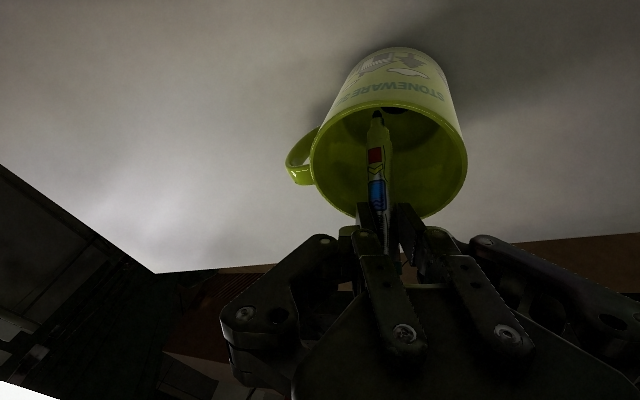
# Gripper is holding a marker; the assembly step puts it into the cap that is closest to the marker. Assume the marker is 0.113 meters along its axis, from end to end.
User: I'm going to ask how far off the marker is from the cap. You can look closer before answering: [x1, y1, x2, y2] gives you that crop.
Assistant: [330, 60, 430, 160]
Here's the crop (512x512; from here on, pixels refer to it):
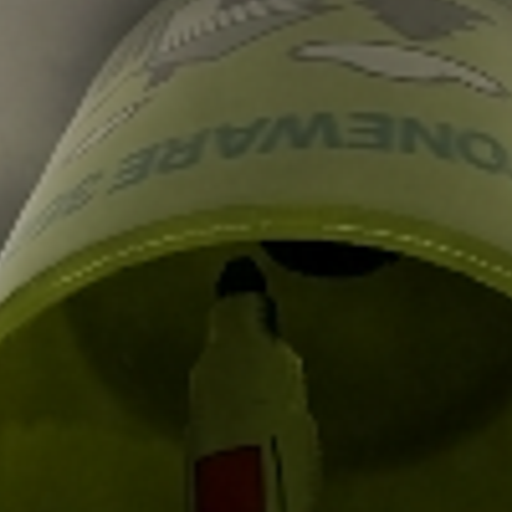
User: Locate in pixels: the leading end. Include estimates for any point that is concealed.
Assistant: (239, 259)
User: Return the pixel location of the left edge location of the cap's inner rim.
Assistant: (267, 232)
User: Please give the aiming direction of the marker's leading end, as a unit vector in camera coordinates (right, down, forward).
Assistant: [0.00, -0.98, 0.22]
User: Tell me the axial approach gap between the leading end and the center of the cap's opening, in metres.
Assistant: 0.005
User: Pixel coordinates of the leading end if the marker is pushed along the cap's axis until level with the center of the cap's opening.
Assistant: (247, 227)
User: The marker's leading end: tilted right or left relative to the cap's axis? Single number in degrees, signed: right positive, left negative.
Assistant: -15.4
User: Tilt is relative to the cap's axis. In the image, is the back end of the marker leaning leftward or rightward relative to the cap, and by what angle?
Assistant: Rightward, 15.4°
